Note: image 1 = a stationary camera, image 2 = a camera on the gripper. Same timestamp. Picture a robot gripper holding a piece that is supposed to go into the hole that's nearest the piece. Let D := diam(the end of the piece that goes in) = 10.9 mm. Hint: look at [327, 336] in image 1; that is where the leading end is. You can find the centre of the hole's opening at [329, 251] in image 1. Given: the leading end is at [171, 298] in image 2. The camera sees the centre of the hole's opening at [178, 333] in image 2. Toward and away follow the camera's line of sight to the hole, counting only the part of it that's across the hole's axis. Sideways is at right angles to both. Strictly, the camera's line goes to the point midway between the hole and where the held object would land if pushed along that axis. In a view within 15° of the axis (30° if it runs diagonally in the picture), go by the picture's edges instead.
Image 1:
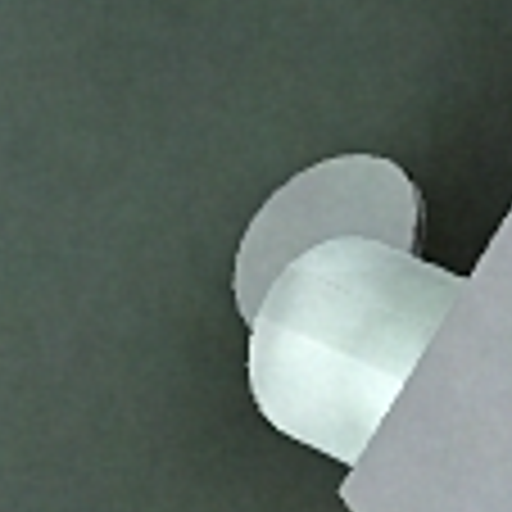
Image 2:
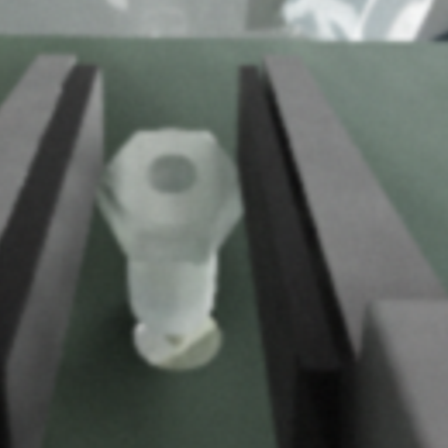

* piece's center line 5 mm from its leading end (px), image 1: [385, 362]
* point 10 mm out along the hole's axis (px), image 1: [427, 346]
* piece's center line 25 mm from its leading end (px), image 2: [171, 173]
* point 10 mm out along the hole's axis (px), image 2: [178, 273]
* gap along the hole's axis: 2.1 mm
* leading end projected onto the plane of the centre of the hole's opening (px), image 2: [171, 311]
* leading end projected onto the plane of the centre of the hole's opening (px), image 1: [307, 315]
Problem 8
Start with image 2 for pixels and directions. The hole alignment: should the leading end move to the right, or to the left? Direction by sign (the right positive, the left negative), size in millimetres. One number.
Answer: 0.8
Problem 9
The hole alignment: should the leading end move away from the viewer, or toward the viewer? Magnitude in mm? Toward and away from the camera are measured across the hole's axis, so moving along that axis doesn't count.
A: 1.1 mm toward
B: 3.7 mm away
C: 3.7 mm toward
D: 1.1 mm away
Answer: C
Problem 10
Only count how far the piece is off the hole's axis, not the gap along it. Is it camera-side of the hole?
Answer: No.
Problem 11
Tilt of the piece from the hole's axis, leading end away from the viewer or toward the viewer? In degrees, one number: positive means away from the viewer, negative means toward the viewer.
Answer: 14.2
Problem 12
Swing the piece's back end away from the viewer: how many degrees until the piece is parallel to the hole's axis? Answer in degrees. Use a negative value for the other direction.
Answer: 14.2
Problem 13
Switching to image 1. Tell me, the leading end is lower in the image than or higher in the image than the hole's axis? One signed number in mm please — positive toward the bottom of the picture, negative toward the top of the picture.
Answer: 3.2
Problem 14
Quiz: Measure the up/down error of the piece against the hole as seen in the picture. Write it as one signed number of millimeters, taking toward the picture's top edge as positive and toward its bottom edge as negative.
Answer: -3.2 mm
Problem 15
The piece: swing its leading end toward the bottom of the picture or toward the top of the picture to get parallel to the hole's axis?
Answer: up
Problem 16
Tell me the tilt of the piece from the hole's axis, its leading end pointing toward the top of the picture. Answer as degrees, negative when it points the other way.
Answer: -13.2
